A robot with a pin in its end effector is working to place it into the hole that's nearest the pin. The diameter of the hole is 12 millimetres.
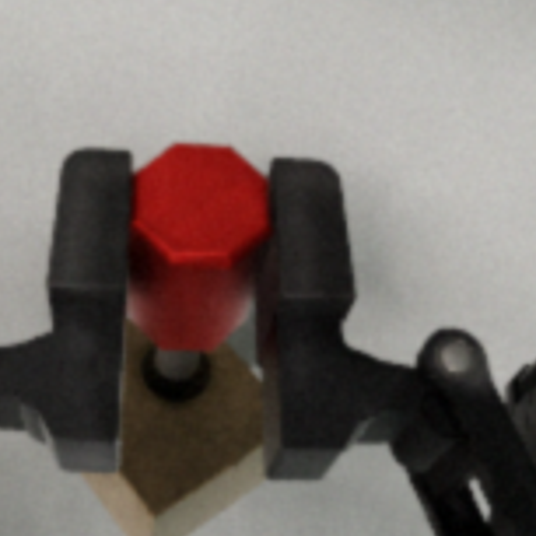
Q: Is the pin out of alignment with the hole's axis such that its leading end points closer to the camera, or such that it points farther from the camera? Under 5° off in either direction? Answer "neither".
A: Farther

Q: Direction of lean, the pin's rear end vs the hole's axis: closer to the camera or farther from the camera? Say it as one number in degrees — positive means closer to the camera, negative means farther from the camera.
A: 9
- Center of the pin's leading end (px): [176, 363]
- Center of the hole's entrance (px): [176, 370]
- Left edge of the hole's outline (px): [141, 364]
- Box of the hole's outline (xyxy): [140, 339, 211, 402]
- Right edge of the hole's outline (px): [211, 375]
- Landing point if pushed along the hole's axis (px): [175, 369]
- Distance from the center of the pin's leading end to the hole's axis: 0.2 mm
